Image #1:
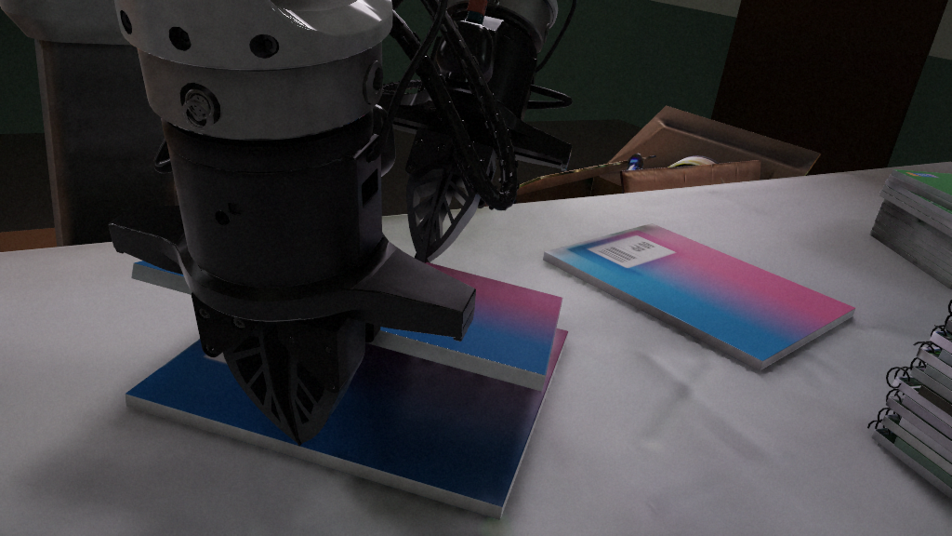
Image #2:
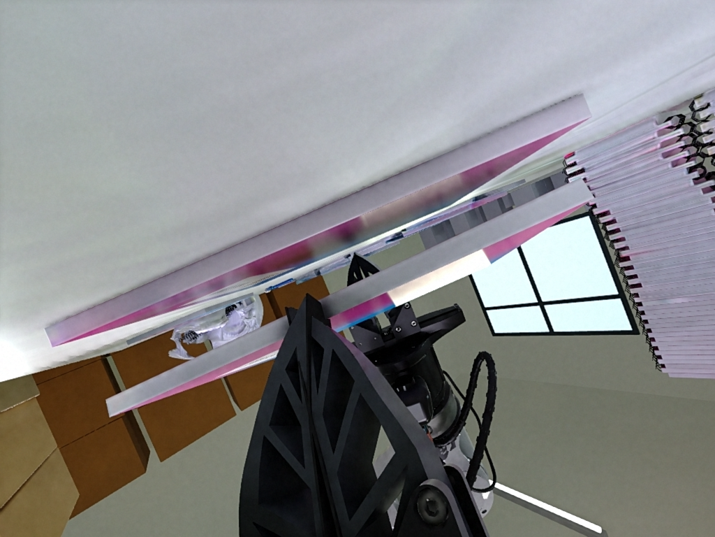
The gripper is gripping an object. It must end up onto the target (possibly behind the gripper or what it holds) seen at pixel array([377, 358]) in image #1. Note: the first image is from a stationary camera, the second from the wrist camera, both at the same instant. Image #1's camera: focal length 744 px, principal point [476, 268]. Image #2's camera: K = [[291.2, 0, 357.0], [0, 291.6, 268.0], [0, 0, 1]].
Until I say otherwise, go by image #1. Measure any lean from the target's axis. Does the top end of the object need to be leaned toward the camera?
Yes
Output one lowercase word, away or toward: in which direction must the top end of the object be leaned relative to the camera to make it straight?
toward
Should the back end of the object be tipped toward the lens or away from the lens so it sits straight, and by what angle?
Toward the lens, 12°
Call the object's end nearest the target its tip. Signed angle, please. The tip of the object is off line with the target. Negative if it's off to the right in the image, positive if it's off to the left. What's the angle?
7°
